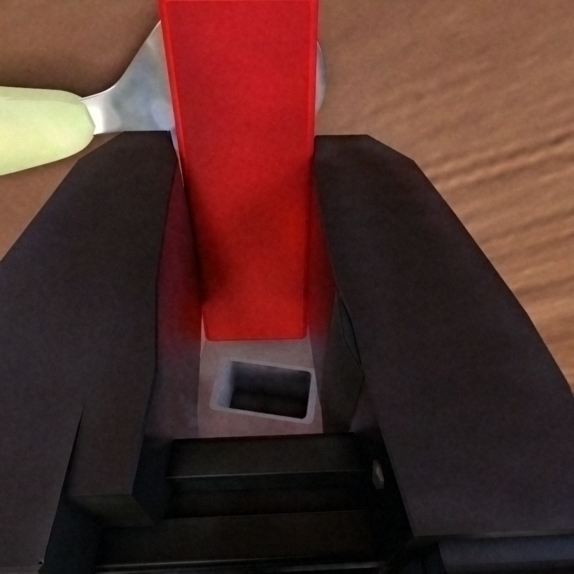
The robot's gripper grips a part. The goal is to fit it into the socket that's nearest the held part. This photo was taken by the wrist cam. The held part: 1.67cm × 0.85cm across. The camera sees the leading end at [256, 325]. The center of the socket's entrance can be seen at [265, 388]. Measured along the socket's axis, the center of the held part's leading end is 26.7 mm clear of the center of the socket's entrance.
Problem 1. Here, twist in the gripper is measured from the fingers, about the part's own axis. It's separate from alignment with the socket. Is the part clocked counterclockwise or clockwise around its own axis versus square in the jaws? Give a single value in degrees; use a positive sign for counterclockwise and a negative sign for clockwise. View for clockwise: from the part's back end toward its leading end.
-1
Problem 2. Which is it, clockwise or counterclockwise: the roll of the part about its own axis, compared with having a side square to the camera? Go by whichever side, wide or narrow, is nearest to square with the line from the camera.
clockwise
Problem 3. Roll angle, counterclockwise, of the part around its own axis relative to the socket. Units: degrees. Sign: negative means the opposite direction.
11
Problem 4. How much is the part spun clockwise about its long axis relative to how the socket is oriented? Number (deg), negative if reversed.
-11
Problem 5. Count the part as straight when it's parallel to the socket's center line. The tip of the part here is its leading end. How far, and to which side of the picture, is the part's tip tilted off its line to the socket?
2° to the left
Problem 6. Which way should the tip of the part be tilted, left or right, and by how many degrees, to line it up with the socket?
Right, 2 degrees
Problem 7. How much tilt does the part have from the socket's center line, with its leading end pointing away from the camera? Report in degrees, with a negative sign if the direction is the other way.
-17
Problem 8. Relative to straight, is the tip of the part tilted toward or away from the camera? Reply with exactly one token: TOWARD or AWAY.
TOWARD
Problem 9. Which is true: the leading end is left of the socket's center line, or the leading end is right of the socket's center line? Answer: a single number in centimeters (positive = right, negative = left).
-0.06
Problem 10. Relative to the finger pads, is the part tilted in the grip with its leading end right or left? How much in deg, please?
0 deg
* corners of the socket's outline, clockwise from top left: [227, 360], [312, 372], [305, 419], [216, 406]
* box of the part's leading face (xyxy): [204, 307, 307, 343]
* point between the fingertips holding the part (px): [251, 203]
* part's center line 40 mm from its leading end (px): [244, 73]
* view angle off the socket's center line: 23 deg
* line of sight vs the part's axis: 48 deg
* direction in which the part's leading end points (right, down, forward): [0.00, 0.79, 0.61]
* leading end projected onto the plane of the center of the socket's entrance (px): [262, 387]
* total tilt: 17 deg
